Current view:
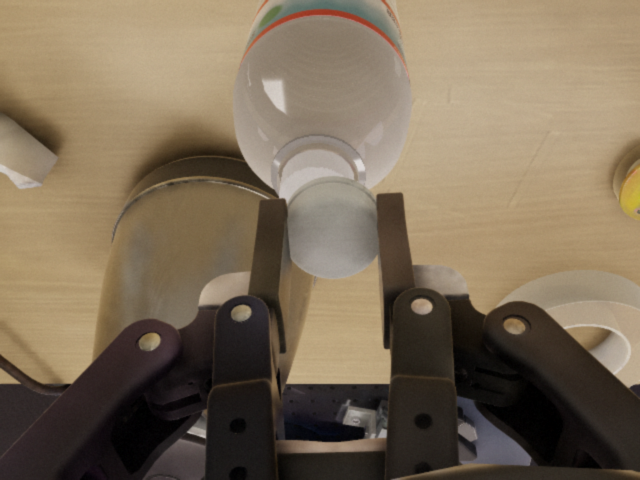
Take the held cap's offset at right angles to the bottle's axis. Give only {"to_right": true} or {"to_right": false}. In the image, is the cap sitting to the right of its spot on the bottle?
{"to_right": true}
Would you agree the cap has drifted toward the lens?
No
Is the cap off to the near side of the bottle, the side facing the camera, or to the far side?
far
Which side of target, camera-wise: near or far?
Far.
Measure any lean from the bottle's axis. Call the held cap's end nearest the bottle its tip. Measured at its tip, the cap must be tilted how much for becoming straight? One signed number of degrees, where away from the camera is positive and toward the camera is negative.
-9°
